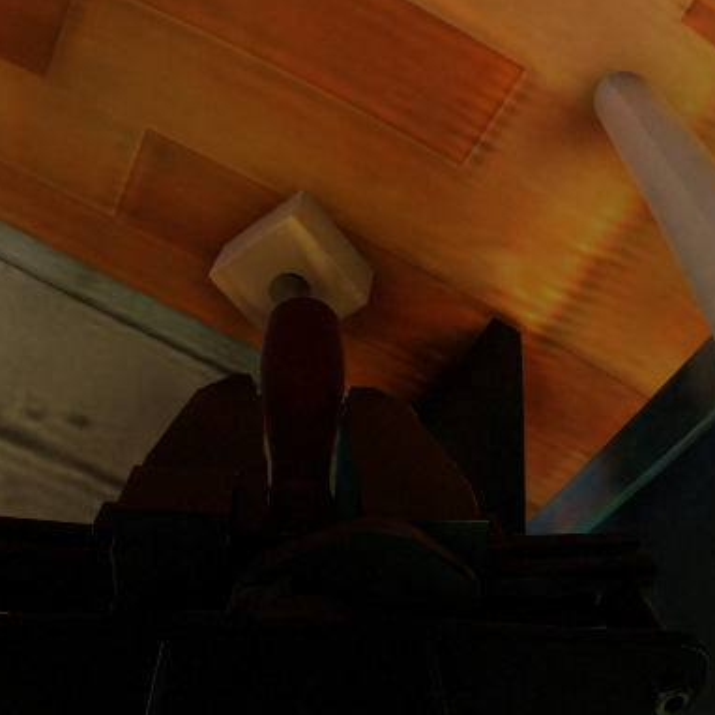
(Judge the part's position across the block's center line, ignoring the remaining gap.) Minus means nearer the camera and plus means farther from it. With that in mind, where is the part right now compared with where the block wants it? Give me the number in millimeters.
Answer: -2.3 mm
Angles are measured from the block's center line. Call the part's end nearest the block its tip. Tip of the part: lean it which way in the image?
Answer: Right
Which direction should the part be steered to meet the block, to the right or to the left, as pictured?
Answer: It should be steered to the left.
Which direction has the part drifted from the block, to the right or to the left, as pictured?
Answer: It has drifted to the right.
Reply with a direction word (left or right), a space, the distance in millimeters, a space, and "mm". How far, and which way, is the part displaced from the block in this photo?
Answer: right 6.7 mm
